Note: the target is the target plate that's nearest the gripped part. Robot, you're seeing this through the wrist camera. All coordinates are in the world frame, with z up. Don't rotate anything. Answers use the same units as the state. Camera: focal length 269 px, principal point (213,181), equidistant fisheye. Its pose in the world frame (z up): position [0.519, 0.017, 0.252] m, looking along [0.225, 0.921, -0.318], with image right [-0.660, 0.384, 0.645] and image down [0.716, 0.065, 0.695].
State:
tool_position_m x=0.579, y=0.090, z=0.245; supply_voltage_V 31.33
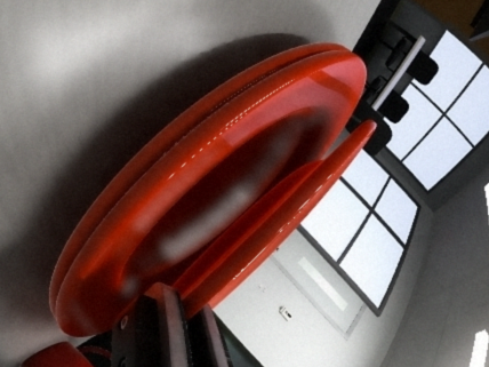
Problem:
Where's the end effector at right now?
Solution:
x=0.579, y=0.090, z=0.245
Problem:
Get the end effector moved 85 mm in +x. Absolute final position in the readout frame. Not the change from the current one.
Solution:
x=0.664, y=0.090, z=0.245
